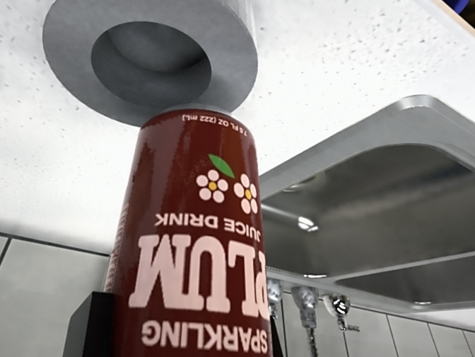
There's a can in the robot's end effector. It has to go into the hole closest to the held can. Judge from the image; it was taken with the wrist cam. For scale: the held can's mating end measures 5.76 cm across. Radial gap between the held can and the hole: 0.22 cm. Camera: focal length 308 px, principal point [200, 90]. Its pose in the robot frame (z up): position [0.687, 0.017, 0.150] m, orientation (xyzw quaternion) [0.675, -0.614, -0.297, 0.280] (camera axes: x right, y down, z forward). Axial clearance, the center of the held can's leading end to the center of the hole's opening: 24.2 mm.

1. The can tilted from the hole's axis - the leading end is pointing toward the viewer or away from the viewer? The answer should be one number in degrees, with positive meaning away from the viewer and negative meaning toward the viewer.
-2
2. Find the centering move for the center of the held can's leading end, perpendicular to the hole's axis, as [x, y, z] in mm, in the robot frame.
[15.0, 26.1, 0.0]
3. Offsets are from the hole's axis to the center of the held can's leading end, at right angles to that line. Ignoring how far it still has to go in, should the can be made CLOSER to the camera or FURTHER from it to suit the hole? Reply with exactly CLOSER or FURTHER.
CLOSER
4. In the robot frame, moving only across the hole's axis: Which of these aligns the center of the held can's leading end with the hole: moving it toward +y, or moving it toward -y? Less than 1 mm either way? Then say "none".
+y
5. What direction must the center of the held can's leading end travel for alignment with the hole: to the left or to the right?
left
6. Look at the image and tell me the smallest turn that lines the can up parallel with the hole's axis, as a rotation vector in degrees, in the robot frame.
[0, 2, 0]
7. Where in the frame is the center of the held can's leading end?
[197, 131]
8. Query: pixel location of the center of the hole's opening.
[151, 71]
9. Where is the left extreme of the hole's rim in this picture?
[91, 61]
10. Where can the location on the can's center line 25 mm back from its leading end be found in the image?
[193, 178]
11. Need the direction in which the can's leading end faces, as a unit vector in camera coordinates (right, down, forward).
[0.05, -0.76, 0.64]
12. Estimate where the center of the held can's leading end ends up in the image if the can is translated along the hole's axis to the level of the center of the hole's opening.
[200, 94]
